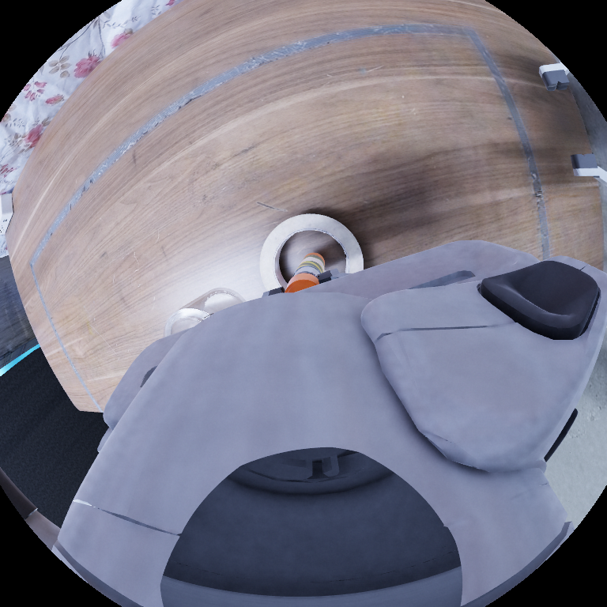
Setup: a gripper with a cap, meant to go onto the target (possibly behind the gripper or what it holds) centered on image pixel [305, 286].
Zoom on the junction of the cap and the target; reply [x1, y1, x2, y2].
[240, 250, 340, 350]
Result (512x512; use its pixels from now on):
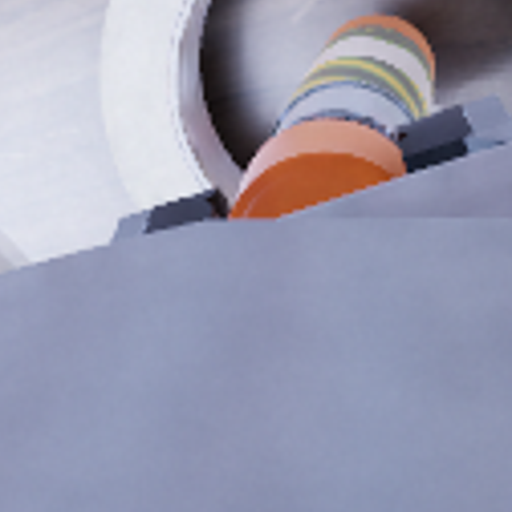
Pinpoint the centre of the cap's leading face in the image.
(330, 207)
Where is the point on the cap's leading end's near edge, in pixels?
(359, 123)
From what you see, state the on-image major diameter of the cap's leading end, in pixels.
183 px
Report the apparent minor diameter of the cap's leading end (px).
174 px
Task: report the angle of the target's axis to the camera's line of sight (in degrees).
17 degrees
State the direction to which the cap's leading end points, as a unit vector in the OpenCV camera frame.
[0.03, -0.30, 0.95]
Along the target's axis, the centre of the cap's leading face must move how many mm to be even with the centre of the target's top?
10.4 mm
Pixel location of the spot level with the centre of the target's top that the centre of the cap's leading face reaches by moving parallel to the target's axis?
(336, 188)
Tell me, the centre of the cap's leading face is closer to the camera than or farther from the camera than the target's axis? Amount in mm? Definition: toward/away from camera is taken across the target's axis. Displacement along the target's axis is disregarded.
Farther, 0.1 mm
